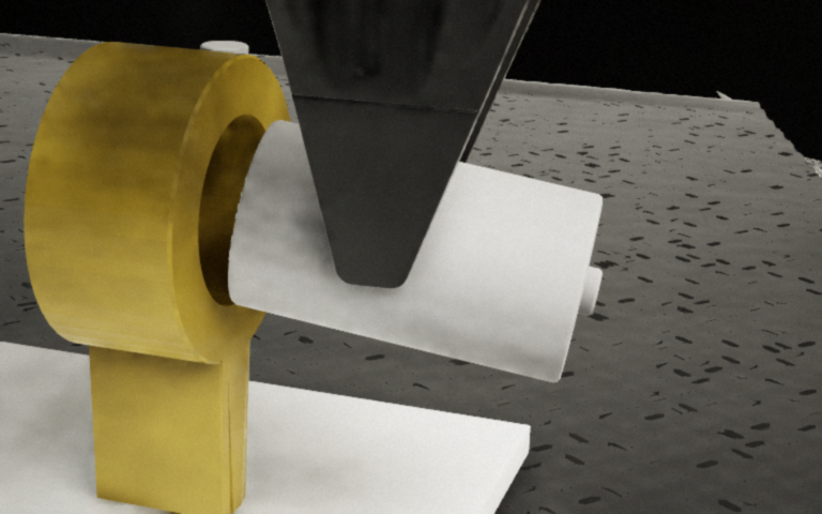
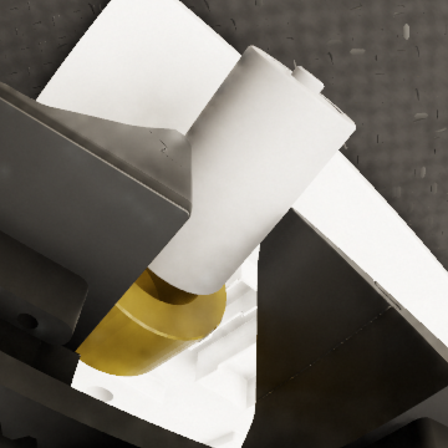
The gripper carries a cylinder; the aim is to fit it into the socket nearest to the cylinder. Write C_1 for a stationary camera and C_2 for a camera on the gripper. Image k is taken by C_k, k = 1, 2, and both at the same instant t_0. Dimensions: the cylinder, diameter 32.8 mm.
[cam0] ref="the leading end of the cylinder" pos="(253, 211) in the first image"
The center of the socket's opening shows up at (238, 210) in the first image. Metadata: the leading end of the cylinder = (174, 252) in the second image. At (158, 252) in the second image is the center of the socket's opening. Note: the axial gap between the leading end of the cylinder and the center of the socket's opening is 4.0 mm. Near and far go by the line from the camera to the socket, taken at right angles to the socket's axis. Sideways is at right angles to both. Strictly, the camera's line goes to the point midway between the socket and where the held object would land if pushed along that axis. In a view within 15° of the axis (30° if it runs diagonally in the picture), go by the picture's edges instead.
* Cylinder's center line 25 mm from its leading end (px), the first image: (392, 244)
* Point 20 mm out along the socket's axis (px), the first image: (345, 224)
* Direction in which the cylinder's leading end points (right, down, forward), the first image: [-0.97, -0.23, 0.09]
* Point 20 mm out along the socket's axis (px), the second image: (205, 212)
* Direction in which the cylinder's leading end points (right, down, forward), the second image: [-0.55, 0.72, 0.42]
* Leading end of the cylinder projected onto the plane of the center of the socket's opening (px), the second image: (165, 260)
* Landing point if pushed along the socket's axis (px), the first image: (232, 208)
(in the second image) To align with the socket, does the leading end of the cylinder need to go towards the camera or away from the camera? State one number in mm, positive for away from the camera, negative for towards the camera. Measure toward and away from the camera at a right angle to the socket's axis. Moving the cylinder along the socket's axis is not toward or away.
0.0
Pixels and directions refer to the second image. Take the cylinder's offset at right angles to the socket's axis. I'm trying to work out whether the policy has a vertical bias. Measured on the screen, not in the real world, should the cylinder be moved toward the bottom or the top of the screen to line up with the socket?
Top
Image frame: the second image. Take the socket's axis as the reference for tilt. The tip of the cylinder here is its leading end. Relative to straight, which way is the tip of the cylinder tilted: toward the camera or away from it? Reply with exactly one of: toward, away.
toward
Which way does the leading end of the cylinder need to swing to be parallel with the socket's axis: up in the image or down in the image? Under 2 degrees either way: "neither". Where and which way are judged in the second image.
Up
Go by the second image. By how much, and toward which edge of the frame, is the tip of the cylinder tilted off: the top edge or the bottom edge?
11° toward the bottom edge
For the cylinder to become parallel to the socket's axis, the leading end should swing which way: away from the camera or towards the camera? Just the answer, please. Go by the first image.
Away
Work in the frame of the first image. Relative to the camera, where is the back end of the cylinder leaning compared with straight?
Away from the camera
